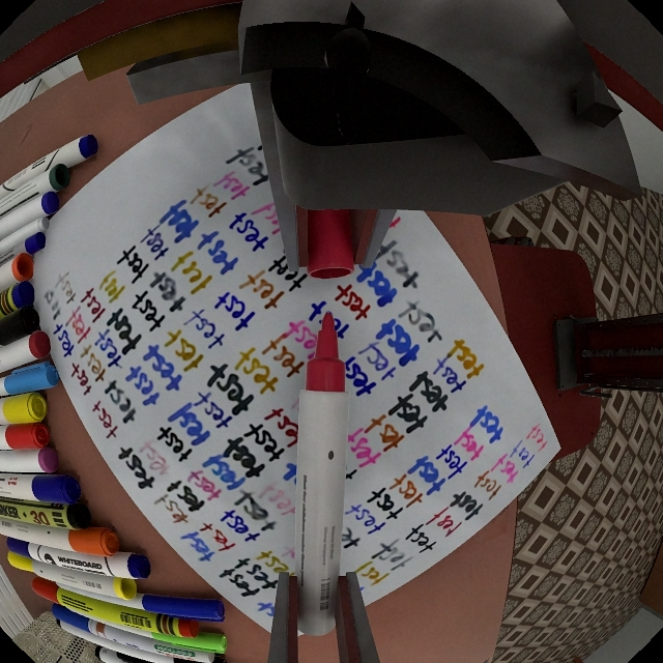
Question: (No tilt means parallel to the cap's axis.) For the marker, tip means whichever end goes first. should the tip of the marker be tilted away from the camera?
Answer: no
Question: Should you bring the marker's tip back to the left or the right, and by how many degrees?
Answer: The left, 6.7°
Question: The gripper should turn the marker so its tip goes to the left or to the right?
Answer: So the tip goes to the left.
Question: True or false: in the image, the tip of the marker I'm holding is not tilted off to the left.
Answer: True
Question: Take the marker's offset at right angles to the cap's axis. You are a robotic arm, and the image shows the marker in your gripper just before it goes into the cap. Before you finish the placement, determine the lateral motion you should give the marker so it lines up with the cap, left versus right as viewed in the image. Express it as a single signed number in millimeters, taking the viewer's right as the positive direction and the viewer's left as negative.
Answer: +2 mm
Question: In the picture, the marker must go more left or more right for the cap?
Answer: More right
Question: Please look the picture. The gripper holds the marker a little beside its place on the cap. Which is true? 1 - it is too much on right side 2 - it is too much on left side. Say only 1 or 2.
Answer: 2
